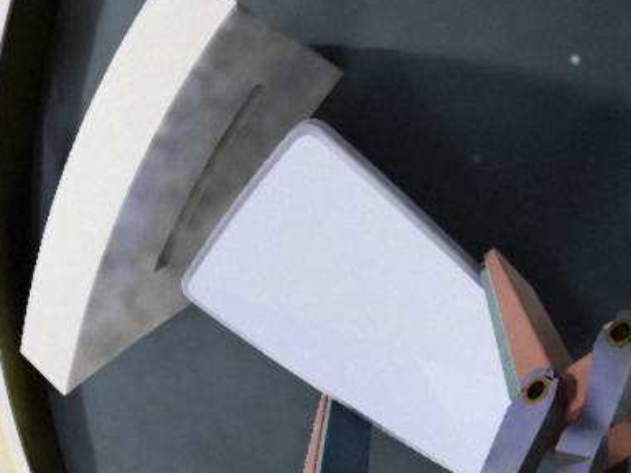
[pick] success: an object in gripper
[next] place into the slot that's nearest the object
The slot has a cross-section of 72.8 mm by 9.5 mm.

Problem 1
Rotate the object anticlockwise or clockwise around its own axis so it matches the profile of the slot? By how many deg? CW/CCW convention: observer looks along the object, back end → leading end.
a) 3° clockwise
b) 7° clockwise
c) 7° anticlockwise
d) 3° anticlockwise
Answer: b
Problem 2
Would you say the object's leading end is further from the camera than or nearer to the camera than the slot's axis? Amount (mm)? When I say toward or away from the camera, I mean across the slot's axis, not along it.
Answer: 11.5 mm nearer
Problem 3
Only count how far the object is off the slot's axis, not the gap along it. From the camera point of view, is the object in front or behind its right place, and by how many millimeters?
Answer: In front, 11.5 mm
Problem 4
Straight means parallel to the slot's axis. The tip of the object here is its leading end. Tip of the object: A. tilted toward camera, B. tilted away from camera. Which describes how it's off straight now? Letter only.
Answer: A
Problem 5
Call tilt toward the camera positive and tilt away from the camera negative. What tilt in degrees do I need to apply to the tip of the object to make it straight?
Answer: -15°
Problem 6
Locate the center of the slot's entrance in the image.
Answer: [202, 182]
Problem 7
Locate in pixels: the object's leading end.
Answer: [232, 205]
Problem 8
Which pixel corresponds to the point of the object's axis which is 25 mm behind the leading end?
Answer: [295, 256]
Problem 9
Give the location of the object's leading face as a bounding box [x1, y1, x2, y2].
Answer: [176, 114, 307, 286]
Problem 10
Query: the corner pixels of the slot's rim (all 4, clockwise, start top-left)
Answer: [256, 83], [268, 86], [166, 266], [152, 273]
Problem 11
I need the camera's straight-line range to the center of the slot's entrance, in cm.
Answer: 15.7 cm
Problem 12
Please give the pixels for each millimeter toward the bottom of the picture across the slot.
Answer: 3.1
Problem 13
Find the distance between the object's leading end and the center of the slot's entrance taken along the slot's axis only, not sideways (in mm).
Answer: 17.5
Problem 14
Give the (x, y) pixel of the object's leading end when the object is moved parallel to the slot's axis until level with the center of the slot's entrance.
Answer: [191, 173]
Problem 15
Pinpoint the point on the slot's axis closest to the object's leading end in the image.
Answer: [241, 212]
